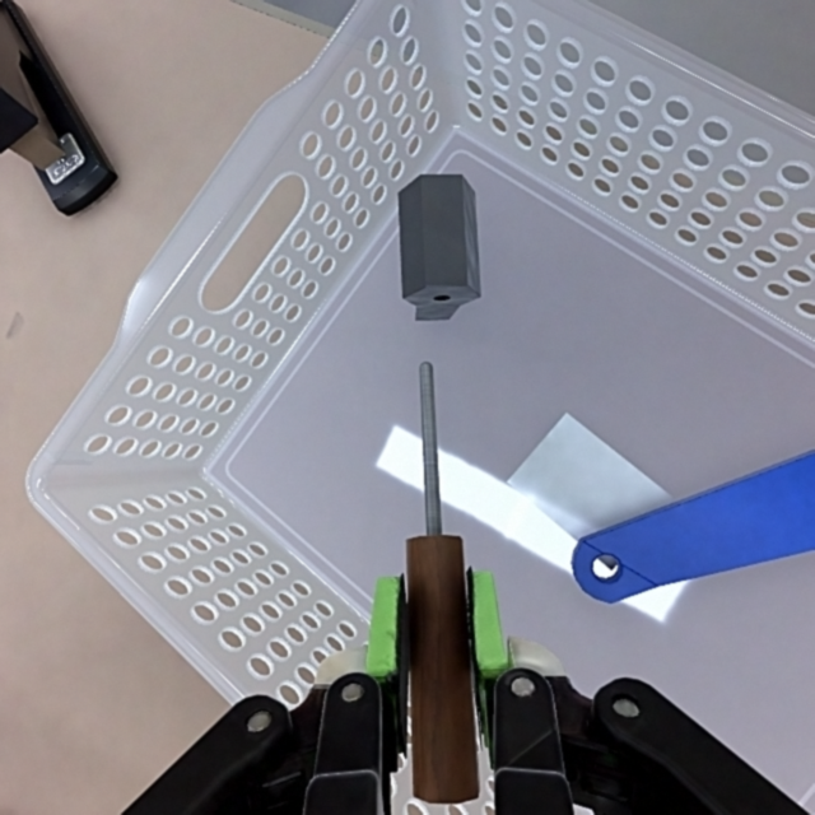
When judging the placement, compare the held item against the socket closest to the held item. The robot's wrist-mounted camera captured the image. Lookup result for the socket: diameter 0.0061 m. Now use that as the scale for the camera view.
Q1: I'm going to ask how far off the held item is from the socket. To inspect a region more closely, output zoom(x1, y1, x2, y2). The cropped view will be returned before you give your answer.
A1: zoom(340, 290, 530, 480)
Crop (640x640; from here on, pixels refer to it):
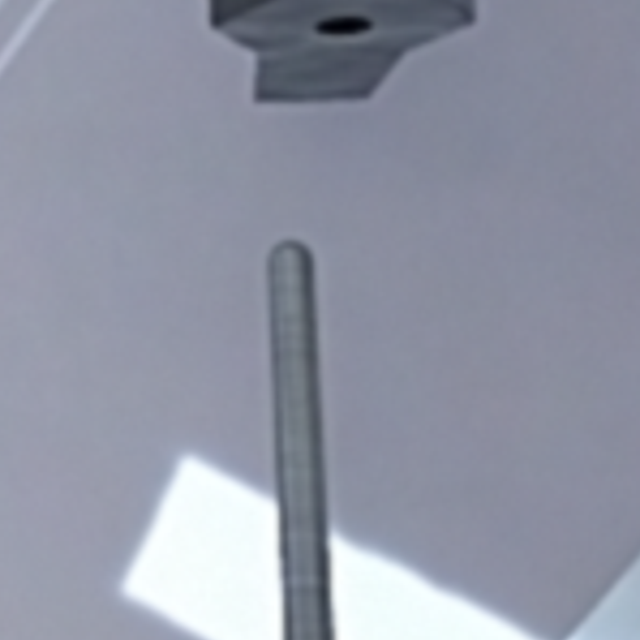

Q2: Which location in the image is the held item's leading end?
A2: [289, 242]

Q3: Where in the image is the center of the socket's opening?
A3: [343, 26]

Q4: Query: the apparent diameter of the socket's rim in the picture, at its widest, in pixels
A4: 58

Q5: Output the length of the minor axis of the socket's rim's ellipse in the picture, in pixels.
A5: 17

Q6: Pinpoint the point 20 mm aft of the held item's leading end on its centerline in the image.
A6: [298, 417]

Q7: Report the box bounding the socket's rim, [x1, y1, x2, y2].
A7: [315, 17, 372, 35]

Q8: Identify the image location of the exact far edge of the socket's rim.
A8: [343, 35]

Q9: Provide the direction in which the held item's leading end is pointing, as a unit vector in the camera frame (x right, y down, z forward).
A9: [-0.03, -0.92, 0.38]

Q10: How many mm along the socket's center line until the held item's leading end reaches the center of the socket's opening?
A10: 22.6 mm

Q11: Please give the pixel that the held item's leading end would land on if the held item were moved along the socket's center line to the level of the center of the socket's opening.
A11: [279, 34]

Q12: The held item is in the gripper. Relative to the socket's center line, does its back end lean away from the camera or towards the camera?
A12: Towards

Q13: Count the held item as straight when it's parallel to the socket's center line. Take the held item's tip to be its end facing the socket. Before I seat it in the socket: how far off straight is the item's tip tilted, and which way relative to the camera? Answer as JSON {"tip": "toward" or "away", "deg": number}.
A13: {"tip": "away", "deg": 16.9}

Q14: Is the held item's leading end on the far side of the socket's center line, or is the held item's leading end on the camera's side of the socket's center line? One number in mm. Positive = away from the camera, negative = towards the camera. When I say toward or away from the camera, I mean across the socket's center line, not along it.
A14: 1.6

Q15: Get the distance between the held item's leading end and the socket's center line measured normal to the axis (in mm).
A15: 7.0

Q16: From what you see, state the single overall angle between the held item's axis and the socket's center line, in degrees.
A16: 16.9
